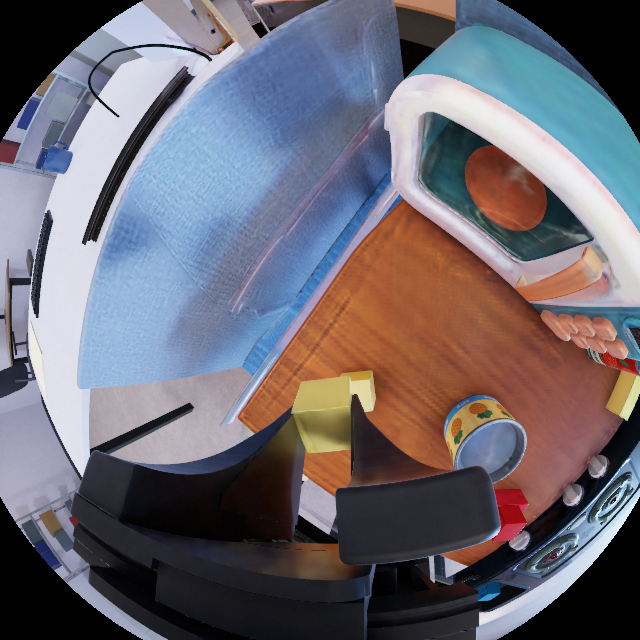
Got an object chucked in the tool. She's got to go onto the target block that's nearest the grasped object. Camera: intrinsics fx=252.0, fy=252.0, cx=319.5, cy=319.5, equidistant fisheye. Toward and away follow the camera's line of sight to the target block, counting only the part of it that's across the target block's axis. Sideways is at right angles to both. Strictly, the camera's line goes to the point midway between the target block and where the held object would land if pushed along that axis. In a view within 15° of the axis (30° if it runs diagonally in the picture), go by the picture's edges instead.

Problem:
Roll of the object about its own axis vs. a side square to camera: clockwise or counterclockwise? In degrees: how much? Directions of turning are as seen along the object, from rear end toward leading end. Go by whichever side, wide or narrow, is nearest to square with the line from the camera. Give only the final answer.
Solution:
counterclockwise, 16°
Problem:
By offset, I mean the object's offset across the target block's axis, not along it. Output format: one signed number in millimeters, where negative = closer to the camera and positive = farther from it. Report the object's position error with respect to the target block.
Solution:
-17
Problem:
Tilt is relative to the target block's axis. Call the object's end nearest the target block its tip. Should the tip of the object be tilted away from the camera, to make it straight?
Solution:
Yes
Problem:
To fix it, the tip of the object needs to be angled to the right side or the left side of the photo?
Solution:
It needs to be angled to the right side.
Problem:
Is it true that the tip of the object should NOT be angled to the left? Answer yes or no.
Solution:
yes
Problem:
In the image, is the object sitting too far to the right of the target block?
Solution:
No
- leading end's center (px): (330, 399)
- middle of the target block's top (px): (353, 397)
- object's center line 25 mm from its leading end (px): (326, 427)
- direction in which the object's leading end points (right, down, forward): [0.10, -0.32, 0.94]
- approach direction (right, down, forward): [0.28, -0.08, 0.96]
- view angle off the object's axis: 37°
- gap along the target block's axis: 58 mm
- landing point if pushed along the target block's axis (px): (347, 372)
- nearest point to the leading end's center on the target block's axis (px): (339, 430)
